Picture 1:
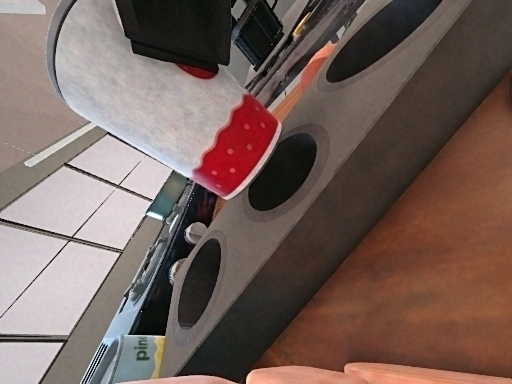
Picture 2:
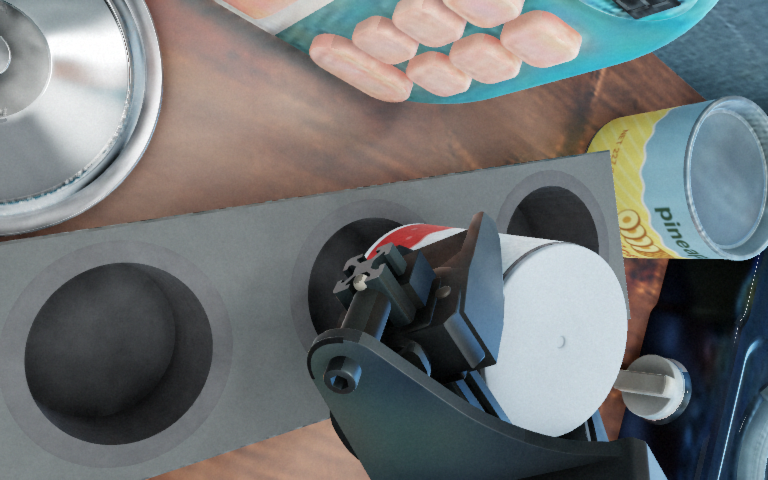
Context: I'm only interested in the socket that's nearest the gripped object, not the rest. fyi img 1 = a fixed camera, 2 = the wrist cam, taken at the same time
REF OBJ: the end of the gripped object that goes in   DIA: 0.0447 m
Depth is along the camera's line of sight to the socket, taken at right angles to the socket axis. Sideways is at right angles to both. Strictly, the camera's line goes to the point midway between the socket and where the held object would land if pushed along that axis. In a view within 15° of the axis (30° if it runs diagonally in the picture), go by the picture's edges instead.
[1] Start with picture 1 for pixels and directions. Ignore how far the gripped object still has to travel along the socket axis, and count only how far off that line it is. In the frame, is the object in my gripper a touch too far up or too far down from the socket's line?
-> down
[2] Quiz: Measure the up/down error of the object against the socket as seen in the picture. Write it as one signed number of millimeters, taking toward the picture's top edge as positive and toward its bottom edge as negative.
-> -4 mm
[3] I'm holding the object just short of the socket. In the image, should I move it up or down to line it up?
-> up
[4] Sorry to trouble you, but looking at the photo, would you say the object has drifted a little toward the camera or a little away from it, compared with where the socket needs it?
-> away
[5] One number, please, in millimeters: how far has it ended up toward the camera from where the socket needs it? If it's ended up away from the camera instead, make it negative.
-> -2 mm
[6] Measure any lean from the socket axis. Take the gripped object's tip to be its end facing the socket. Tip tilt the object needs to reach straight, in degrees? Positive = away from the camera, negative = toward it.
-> +6°
